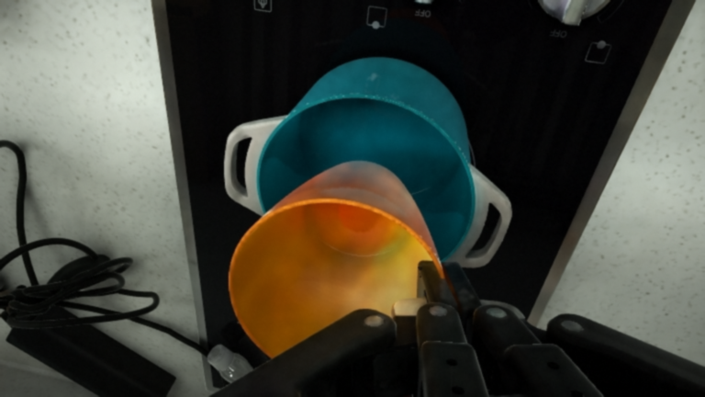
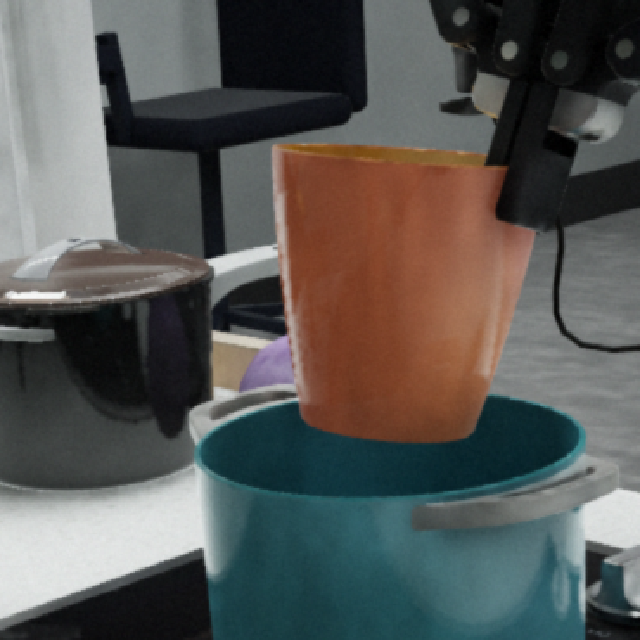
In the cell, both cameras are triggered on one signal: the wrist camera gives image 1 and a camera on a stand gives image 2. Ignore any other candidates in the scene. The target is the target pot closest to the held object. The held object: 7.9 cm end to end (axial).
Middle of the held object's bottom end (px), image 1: (361, 206)
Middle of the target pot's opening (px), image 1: (361, 200)
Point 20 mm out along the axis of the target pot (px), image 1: (355, 223)
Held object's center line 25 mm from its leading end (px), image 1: (354, 229)
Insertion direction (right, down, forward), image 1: [0.18, -0.54, 0.82]
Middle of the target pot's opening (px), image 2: (387, 440)
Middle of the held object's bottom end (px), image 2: (386, 426)
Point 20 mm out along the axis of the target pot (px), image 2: (384, 374)
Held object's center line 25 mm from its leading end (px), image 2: (393, 341)
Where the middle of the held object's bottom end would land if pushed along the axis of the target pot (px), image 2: (387, 440)
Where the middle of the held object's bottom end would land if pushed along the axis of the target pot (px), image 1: (362, 201)
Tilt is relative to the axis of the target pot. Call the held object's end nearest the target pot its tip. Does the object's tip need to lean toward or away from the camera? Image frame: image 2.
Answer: It needs to lean away from the camera.
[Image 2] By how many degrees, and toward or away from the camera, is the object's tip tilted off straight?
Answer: 5.4 degrees, toward the camera.
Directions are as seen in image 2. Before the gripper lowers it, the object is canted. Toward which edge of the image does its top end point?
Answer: Right
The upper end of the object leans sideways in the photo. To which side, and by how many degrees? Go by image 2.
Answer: Right, 7.1°
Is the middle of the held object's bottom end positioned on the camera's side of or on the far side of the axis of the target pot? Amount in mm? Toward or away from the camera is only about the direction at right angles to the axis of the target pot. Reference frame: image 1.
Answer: 0.4 mm to the far side
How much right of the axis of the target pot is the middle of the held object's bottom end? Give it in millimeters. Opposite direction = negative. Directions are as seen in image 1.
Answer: +0.3
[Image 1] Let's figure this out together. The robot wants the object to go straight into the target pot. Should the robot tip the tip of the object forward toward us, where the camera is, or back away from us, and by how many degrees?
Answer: Forward toward us, 8.9 degrees.
